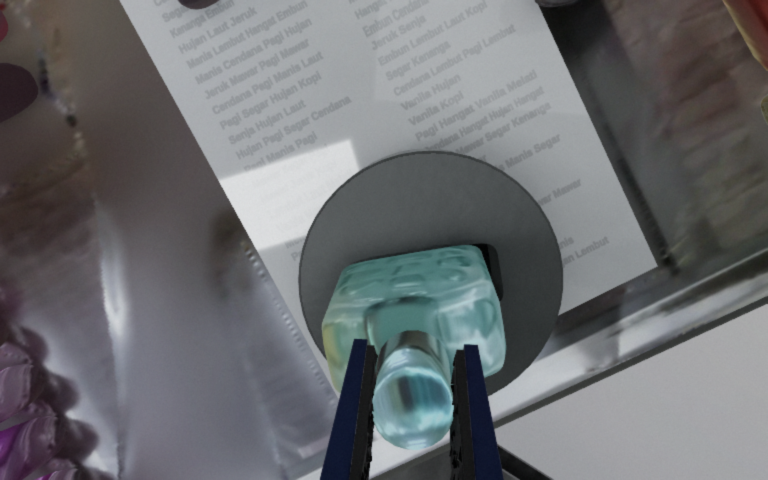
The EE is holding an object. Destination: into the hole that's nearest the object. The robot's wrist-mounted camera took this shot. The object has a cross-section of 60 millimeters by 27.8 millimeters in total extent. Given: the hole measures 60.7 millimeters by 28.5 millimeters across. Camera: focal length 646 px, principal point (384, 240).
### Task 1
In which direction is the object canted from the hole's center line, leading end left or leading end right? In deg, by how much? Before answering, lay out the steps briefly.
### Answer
Leading end at (414, 283)
50 mm back along its center line: (413, 329)
If it were straight, that would be at (416, 316)
The difference has a component of 2.5 px left
At about 2.9 px/mm, that's 2.5 / 2.9 = 0.9 mm
Its tail end leans asin(0.9 / 50) = 1° that way, so its leading end points right
So: 1 degree right
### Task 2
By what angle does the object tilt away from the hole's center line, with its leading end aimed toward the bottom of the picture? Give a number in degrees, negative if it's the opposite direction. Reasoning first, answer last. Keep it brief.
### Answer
Leading end at (414, 283)
50 mm back along its center line: (413, 329)
If it were straight, that would be at (416, 316)
The difference has a component of 13.0 px toward the bottom of the picture
At about 2.8 px/mm, that's 13.0 / 2.8 = 4.6 mm
Its tail end leans asin(4.6 / 50) = 5° that way, so its leading end points toward the top of the picture
So: -5
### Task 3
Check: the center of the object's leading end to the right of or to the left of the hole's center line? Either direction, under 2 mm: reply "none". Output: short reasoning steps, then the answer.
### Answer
Leading end at (414, 283), hole at (429, 284)
Gap along the axis ≈ 2.9 mm
Pushed straight in, it lands at (414, 282)
Its miss has a component of 15.6 px left
Scale that way ≈ 2.35 px/mm
Offset = 15.6 / 2.35 = 6.6 mm
So: left
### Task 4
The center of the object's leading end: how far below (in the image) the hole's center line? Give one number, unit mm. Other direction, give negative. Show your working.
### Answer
Leading end at (414, 283), hole at (429, 284)
Gap along the axis ≈ 2.9 mm
Pushed straight in, it lands at (414, 282)
Its miss has a component of 2.1 px toward the top of the picture
Scale that way ≈ 2.3 px/mm
Offset = 2.1 / 2.3 = 0.9 mm
So: -0.9
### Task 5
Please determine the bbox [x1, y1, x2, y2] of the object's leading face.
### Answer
[339, 241, 489, 324]
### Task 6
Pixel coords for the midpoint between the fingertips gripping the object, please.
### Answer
(413, 382)
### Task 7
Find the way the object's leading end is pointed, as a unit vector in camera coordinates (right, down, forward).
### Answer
[0.05, -0.25, 0.97]
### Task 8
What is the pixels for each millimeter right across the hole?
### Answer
2.4
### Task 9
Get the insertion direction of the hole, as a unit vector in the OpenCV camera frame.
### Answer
[0.03, -0.16, 0.99]
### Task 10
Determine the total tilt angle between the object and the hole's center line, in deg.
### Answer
5
